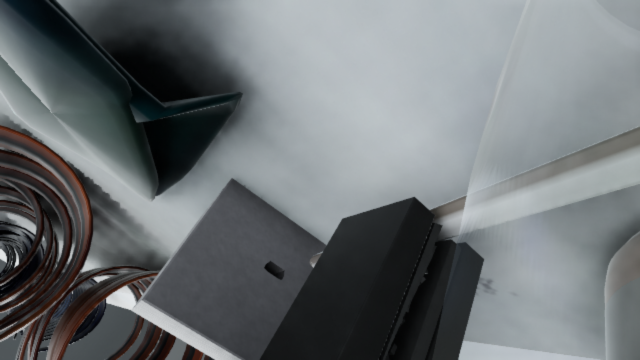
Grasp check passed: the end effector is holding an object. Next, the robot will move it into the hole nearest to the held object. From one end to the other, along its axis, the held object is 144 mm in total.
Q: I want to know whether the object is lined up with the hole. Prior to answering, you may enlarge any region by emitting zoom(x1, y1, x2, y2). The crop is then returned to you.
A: zoom(240, 230, 340, 330)
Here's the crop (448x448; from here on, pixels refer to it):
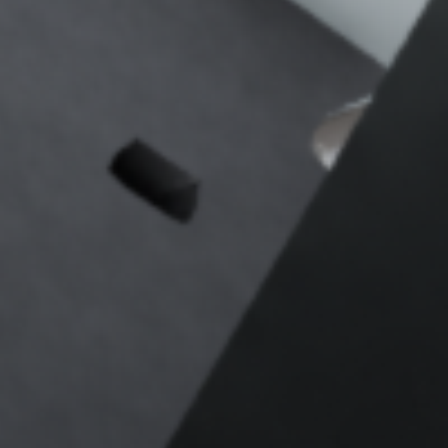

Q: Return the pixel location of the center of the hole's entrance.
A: [156, 180]

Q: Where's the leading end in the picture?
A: [342, 156]

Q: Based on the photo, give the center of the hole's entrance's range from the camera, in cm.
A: 16.1 cm

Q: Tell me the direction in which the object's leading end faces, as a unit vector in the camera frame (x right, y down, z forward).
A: [-0.55, 0.36, 0.75]

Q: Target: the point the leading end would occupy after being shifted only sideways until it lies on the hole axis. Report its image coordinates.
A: [328, 111]

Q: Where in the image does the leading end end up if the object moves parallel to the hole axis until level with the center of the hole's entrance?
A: [167, 216]

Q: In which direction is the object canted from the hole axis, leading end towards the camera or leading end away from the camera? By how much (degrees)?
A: Hard to tell from this view: somewhere between 31 degrees towards and 1 degree towards. A closer look or another angle would help.
